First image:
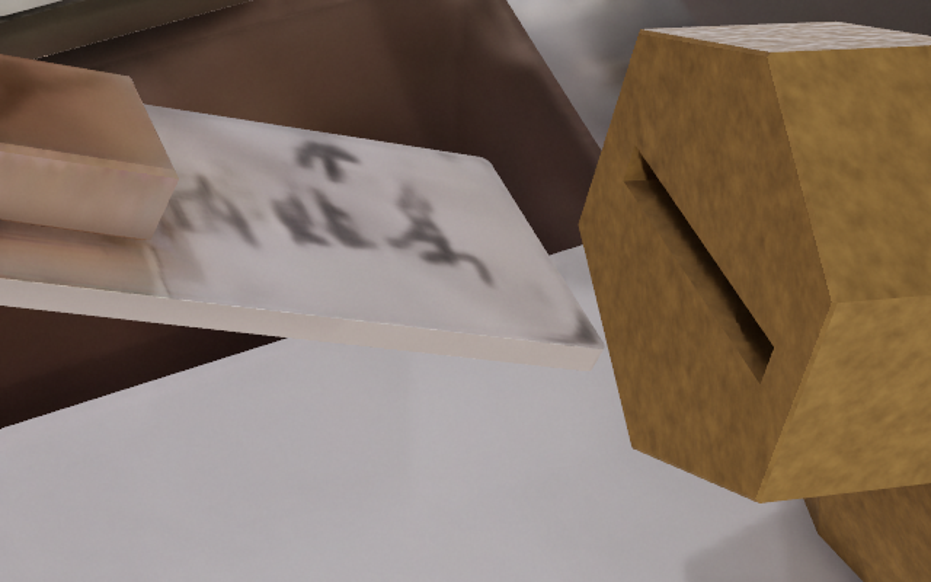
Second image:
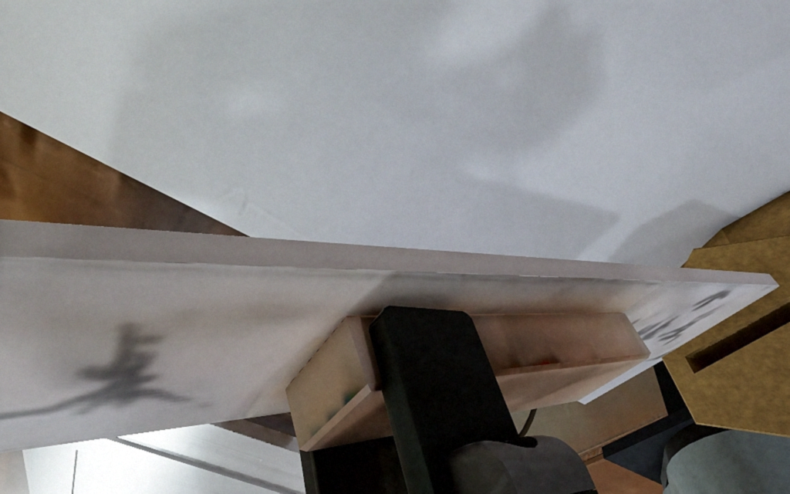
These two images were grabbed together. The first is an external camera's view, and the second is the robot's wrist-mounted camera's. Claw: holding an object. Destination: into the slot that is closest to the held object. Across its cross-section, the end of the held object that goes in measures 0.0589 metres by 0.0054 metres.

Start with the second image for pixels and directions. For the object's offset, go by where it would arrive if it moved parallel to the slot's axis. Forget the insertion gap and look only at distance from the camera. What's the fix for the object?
Move it away from the camera.
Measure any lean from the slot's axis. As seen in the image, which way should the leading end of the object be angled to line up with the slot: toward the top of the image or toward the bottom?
bottom
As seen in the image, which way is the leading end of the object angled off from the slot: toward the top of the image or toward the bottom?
top
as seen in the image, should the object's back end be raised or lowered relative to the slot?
it should be raised.
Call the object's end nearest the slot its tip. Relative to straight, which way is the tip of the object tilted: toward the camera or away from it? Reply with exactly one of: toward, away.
away
